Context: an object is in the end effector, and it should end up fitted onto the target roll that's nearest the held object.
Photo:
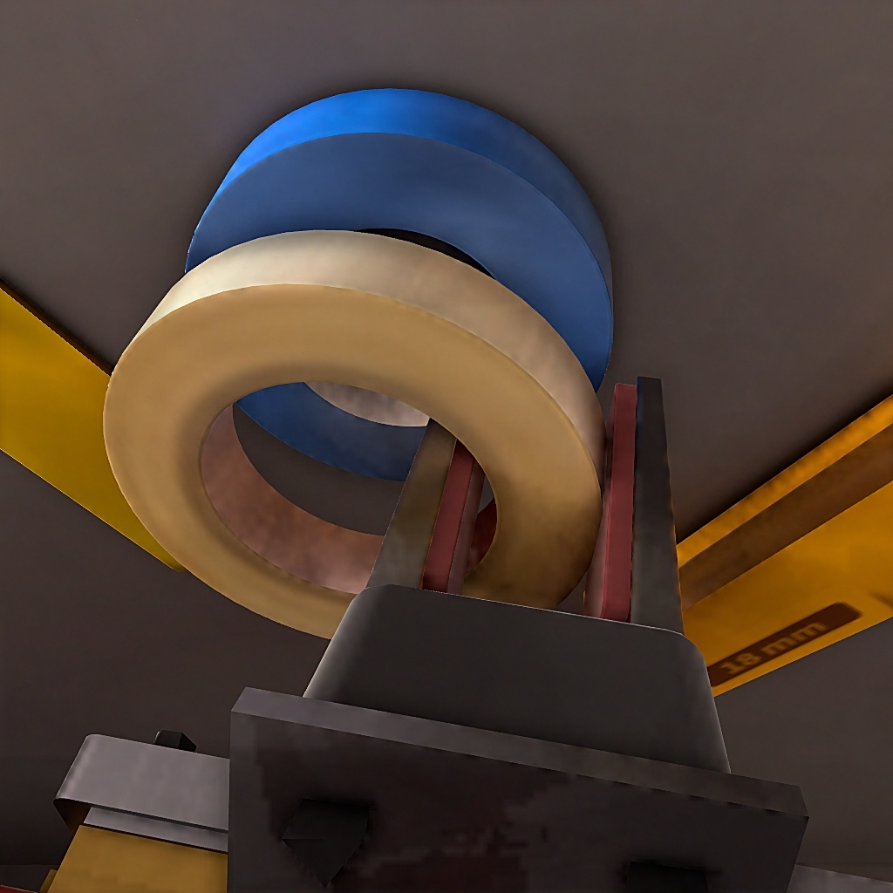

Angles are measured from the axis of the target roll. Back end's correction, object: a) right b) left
a
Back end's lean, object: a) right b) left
b
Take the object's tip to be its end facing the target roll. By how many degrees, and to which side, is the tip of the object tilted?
4° to the right
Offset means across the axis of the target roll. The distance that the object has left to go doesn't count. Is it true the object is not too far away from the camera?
No
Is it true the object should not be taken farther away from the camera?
Yes
